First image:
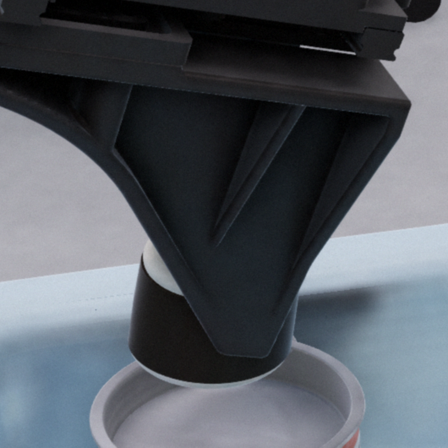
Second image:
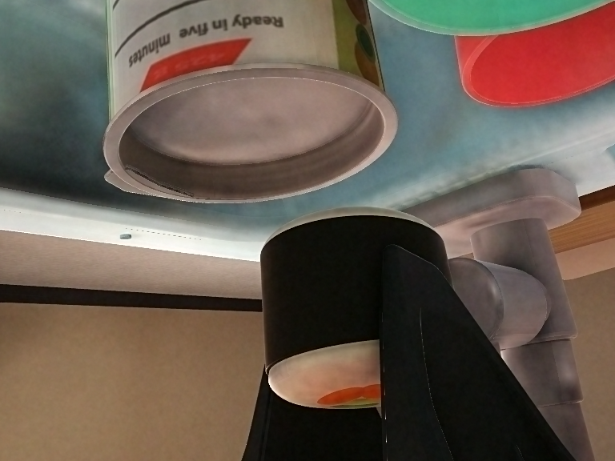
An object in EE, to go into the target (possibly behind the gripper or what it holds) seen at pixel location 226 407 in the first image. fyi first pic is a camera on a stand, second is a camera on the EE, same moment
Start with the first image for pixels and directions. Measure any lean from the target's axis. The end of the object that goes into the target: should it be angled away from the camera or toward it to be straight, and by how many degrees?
Toward the camera, 4°
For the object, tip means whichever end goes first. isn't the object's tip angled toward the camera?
no
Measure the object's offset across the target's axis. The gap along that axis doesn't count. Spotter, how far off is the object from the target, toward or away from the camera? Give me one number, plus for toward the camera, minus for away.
+19 mm
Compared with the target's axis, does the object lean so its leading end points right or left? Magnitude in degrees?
10 degrees left
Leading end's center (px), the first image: [207, 358]
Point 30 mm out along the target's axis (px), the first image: [217, 299]
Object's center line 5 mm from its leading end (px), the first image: [209, 340]
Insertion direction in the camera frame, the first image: [0.07, 0.88, 0.46]
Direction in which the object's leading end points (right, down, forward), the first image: [-0.11, 0.85, 0.52]
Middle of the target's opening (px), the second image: [255, 150]
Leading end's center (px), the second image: [351, 235]
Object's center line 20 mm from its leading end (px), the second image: [364, 329]
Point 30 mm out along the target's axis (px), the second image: [270, 275]
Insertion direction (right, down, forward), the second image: [-0.14, -0.95, 0.29]
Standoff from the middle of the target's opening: 0.026 m
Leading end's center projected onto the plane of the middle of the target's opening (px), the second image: [333, 123]
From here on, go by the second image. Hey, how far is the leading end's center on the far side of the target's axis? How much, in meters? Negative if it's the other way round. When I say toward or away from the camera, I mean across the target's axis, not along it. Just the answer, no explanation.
-0.008
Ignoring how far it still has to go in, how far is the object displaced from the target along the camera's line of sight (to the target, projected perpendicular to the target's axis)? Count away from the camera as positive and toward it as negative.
-8 mm
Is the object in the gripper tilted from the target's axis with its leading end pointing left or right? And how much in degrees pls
2 degrees right
